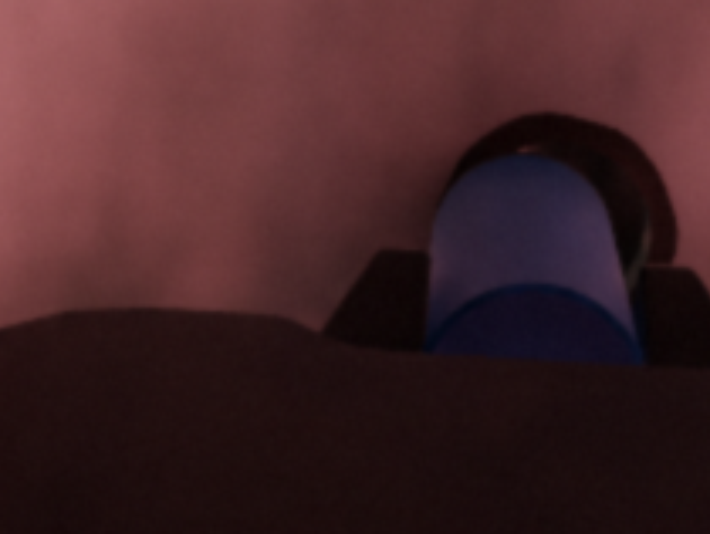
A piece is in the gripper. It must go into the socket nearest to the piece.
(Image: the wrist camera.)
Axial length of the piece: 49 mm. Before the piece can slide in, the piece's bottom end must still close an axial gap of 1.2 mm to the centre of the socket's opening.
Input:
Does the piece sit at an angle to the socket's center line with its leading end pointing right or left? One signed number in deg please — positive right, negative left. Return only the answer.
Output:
0
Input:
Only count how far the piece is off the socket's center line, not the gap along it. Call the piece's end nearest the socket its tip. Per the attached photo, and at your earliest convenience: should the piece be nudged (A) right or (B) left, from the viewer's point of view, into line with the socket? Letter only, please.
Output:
A
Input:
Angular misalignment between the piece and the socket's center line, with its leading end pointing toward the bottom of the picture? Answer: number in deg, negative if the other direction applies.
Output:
-1
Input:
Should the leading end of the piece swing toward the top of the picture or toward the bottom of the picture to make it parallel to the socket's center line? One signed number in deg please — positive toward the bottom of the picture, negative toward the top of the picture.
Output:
1
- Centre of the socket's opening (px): (556,235)
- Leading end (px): (521,238)
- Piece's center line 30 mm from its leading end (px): (526,324)
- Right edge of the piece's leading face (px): (611,237)
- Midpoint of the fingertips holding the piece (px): (511,307)
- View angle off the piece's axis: 13°
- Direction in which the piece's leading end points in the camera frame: [-0.05, -0.09, 1.00]
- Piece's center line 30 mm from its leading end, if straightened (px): (527,319)
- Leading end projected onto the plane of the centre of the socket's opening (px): (521,236)
